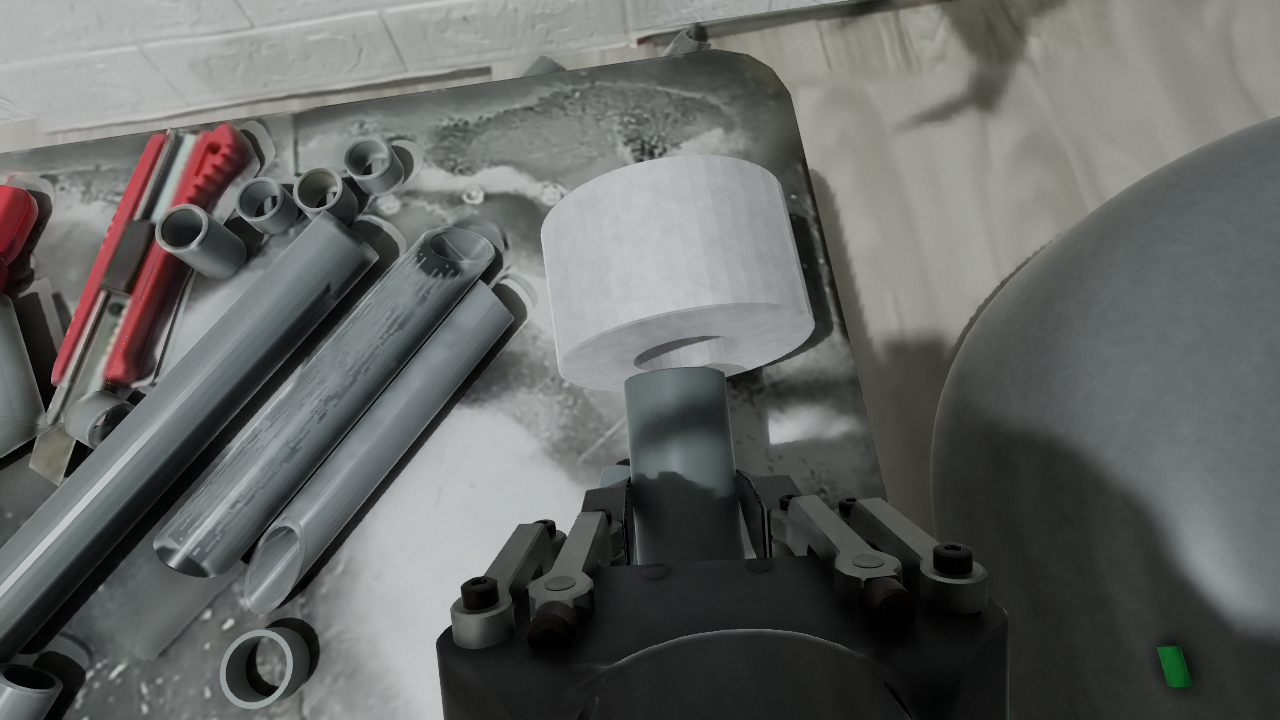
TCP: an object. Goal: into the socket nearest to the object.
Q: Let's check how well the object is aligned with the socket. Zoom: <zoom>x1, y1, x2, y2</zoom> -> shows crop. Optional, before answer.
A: <zoom>480, 240, 850, 610</zoom>
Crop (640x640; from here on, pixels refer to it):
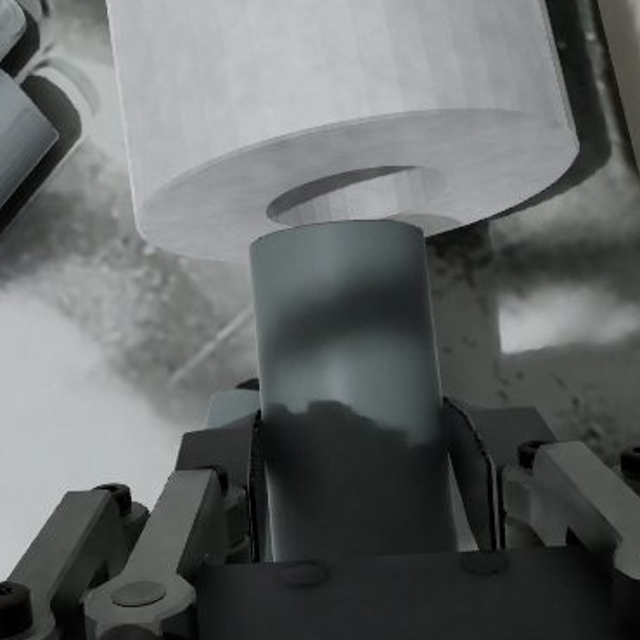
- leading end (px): (335, 239)
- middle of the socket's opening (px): (357, 198)
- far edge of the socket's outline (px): (360, 222)
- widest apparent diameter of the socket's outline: 186 px
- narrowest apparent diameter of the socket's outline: 52 px
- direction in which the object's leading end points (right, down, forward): [-0.08, -0.97, 0.23]
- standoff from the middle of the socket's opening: 8 mm
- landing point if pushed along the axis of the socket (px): (328, 199)
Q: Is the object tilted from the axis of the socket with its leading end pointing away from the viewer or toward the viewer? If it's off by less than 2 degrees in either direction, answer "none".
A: toward
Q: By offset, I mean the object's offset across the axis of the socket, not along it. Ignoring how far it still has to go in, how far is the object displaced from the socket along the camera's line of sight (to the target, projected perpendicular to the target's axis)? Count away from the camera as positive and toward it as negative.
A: -2 mm
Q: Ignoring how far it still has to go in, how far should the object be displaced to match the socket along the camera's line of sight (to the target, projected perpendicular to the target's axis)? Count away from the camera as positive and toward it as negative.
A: +2 mm
